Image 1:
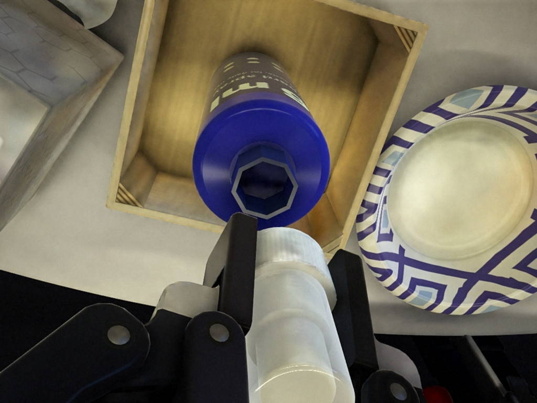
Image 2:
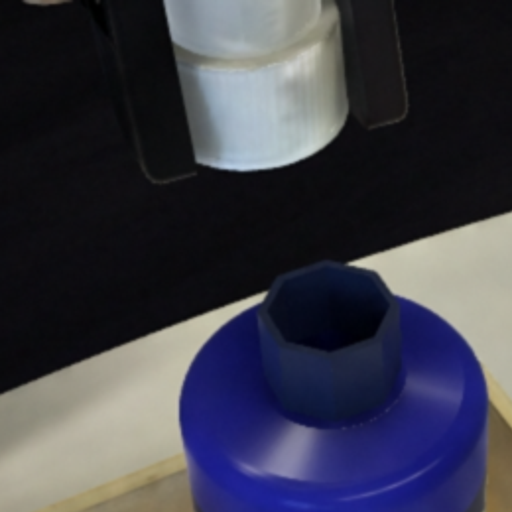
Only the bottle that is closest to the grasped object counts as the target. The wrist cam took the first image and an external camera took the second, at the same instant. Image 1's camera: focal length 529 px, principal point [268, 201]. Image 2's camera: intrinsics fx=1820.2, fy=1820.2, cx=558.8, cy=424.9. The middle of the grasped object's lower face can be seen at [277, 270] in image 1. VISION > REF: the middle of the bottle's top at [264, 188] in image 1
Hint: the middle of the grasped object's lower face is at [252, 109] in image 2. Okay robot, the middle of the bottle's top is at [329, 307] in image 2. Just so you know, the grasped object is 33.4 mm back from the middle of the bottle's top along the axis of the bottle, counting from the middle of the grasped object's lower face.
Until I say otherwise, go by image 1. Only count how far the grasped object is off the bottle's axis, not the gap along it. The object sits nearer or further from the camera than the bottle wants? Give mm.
Further, 11.9 mm.
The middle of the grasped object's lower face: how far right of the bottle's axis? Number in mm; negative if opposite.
0.4
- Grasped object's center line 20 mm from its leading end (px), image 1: [284, 313]
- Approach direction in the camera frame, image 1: [-0.06, -0.39, 0.92]
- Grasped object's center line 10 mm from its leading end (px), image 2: [245, 52]
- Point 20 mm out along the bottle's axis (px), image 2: [322, 211]
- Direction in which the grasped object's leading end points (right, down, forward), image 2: [-0.02, 0.67, 0.74]
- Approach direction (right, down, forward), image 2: [-0.05, 0.67, 0.74]
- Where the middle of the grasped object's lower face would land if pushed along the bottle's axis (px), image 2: [269, 277]
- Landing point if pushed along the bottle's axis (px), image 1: [270, 220]
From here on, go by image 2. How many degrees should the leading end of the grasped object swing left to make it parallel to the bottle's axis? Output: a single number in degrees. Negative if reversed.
1
